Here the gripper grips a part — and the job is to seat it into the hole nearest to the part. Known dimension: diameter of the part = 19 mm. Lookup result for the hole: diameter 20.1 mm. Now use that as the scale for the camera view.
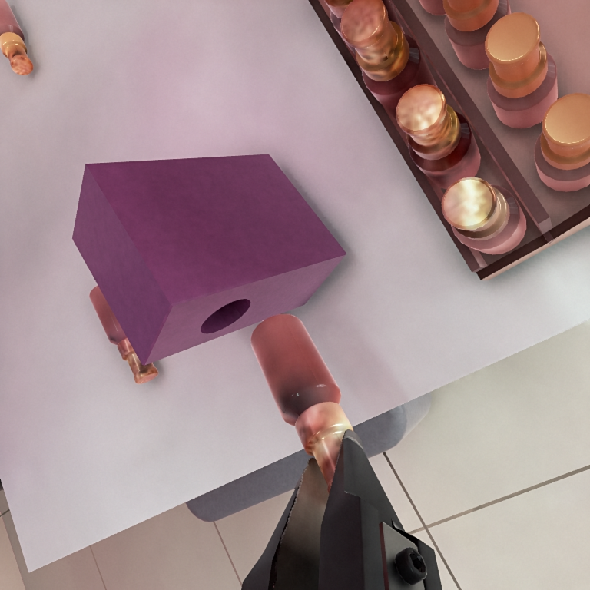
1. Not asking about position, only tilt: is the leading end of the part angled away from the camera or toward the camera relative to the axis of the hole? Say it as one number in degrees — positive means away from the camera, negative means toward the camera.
+25.4
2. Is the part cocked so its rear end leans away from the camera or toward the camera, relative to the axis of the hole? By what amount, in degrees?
Toward, 25.4 deg
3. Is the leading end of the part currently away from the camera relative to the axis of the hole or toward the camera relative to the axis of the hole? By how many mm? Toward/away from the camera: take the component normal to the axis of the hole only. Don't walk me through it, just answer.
Toward, 1.9 mm
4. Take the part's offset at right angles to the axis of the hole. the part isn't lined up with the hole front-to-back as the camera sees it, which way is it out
forward, toward the camera
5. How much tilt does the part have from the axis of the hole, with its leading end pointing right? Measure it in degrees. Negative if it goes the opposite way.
+7.2
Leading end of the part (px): (275, 331)
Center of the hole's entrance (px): (226, 316)
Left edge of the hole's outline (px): (201, 332)
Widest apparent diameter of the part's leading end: 54 px
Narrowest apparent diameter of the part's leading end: 35 px
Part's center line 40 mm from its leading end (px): (323, 430)
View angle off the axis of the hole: 70.3 deg
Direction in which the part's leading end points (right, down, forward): [-0.36, -0.63, 0.68]
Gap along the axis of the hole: 15.1 mm
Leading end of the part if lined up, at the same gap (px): (248, 351)
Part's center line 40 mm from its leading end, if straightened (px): (344, 433)
